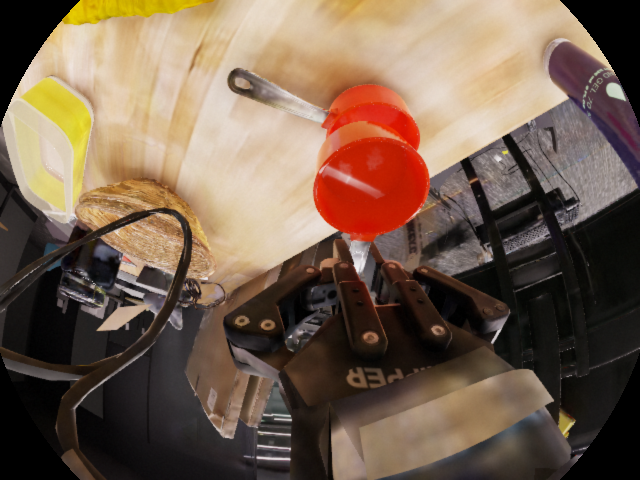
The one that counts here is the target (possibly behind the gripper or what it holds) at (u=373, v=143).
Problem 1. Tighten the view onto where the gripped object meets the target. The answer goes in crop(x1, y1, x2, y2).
crop(230, 10, 460, 240)
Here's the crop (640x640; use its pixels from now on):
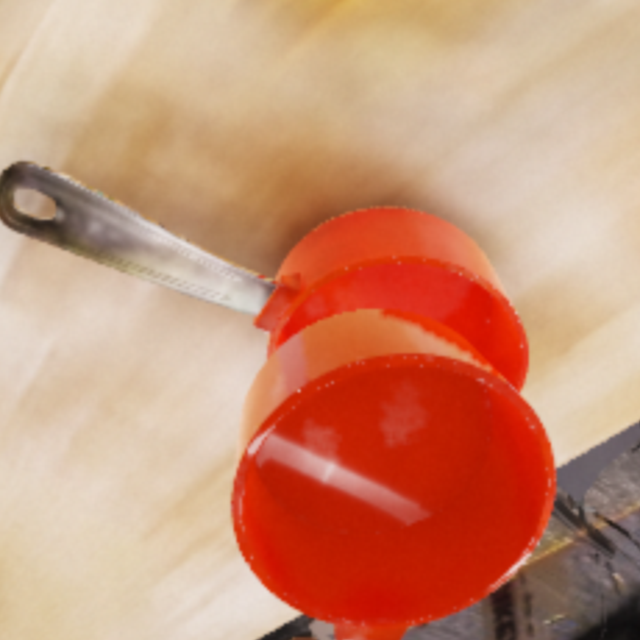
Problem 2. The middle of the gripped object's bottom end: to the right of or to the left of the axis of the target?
Left
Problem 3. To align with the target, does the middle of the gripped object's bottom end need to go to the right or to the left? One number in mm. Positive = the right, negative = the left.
8.8
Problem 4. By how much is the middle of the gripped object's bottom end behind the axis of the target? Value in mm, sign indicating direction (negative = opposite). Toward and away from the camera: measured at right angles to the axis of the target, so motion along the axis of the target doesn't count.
-11.5
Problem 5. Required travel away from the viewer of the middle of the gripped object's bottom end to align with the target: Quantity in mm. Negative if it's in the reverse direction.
11.5
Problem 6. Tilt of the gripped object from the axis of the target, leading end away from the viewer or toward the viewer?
Away
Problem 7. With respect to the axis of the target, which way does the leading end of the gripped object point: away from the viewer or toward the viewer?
Away
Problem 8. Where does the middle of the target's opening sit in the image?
(399, 372)
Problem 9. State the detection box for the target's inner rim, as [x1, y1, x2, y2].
[273, 263, 520, 458]
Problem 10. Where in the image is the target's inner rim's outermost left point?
(275, 389)
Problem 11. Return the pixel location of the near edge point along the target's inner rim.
(383, 264)
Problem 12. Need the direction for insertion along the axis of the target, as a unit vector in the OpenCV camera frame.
[0.04, -0.88, 0.47]
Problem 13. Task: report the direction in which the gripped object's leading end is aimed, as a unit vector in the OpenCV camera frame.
[-0.02, -0.71, 0.70]
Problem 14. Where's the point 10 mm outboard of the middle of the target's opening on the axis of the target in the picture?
(403, 395)
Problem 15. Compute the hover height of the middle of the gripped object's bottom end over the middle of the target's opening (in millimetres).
34.6 mm
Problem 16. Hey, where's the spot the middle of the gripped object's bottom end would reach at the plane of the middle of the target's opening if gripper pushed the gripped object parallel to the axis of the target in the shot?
(361, 343)
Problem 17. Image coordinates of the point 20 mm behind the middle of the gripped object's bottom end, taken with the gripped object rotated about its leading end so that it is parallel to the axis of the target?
(379, 498)
